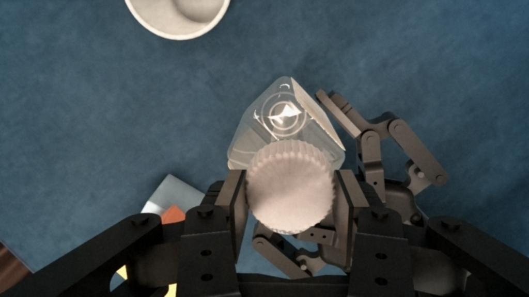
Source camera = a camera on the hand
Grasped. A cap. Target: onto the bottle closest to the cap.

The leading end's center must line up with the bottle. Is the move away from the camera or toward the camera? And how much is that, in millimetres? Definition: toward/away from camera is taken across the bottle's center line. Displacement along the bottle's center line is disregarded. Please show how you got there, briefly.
Leading end at (289, 178), bottle at (288, 205)
Gap along the axis ≈ 9.5 mm
Pushed straight on, it lands at (288, 170)
Its miss has a component of 35.4 px toward the camera
Scale that way ≈ 2.02 px/mm
Offset = 35.4 / 2.02 = 17.5 mm
Answer: 17.5 mm away

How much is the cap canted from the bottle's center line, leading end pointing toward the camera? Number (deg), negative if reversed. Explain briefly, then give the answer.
If it were straight, the cap would be seen about 22° from end-on
It's seen about 28° from end-on
Its rear end leans 28 - 22 = 6° away from the camera, so its leading end points toward the camera
Answer: 6

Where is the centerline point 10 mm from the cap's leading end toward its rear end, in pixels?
(289, 190)

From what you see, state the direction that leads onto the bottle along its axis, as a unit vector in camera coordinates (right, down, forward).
[0.04, -0.30, 0.95]

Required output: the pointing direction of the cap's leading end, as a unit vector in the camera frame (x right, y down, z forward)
[0.05, -0.40, 0.92]

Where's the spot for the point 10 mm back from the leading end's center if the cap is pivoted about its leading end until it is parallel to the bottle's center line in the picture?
(289, 187)
